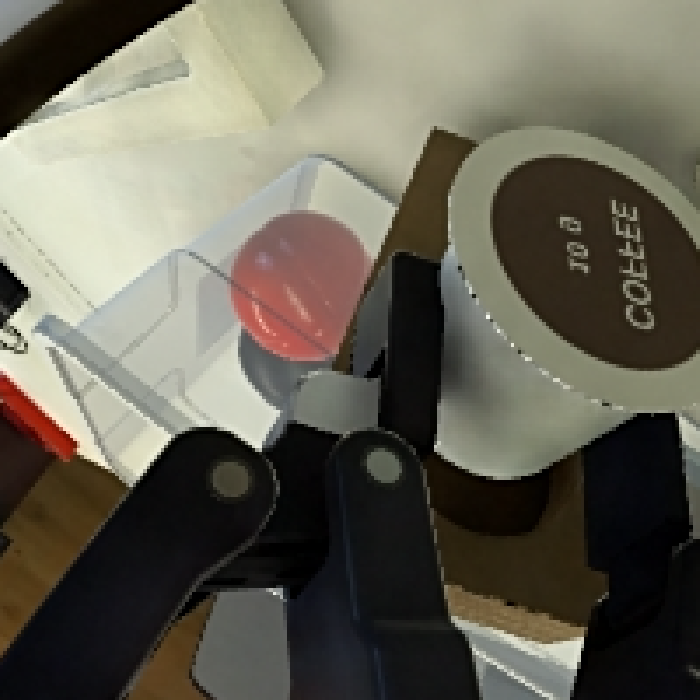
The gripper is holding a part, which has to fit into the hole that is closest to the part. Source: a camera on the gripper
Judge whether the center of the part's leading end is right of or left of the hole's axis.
left

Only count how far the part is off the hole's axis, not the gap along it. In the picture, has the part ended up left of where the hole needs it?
Yes

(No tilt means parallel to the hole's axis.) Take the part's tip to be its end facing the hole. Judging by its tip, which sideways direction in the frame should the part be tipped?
Right

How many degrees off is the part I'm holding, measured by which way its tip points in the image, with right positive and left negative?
-10°

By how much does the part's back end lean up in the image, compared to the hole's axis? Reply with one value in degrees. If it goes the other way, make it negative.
6

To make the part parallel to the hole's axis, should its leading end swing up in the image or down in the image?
up

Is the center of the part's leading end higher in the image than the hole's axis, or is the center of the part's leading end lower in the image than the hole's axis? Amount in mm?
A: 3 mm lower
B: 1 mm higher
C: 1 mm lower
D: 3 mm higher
D

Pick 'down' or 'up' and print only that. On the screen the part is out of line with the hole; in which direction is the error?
up
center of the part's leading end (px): [488, 389]
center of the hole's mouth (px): [497, 439]
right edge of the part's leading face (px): [573, 402]
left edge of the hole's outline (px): [400, 433]
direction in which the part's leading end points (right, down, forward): [-0.35, 0.48, 0.81]
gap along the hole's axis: 22 mm
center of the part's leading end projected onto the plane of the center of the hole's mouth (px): [463, 426]
